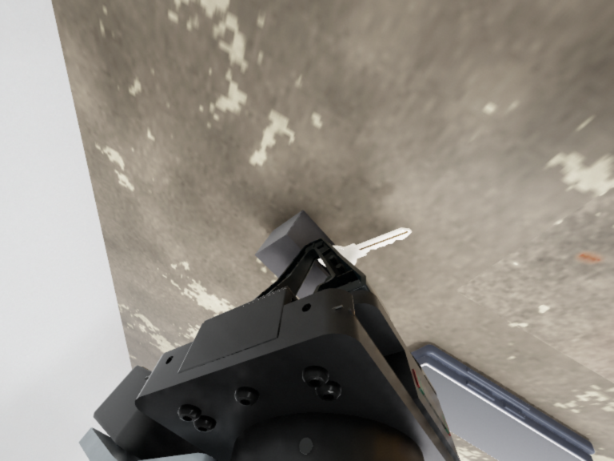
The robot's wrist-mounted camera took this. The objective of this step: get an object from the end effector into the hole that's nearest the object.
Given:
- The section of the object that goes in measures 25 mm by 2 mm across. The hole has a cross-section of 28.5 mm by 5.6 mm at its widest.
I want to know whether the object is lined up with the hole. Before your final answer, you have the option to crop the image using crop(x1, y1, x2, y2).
crop(250, 140, 460, 350)
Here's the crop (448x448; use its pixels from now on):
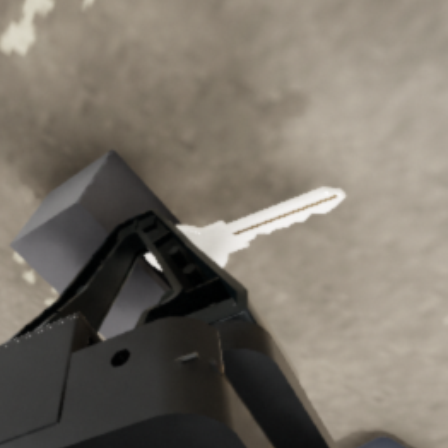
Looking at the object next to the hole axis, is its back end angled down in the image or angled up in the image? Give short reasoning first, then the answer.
Leading end at x=153, y=264
50 mm back along its center line: x=299, y=208
If it were straight, that would be at x=294, y=197
The difference has a component of 12.2 px down in the image
At about 4.05 px/mm, that's 12.2 / 4.05 = 3.0 mm
Its back end leans asin(3.0 / 50) = 3° that way, so its leading end points up in the image
Final answer: Down
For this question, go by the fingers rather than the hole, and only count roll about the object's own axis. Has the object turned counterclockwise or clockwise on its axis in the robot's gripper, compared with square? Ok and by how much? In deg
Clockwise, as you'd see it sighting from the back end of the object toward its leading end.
Counterclockwise, 15°
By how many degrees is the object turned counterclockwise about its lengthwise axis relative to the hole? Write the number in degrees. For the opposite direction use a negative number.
17
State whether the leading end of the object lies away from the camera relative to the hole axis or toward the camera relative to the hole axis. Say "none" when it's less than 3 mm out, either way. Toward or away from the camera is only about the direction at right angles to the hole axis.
Toward
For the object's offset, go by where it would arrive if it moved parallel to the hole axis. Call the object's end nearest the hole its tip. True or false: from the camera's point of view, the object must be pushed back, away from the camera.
True
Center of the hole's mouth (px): x=156, y=265
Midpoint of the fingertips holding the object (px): x=161, y=263
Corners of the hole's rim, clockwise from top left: x=129, y=228, x=186, y=288, x=182, y=300, x=123, y=239
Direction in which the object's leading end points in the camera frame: [-0.69, 0.36, 0.63]
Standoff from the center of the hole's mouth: 4.7 mm
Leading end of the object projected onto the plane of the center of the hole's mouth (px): x=142, y=269
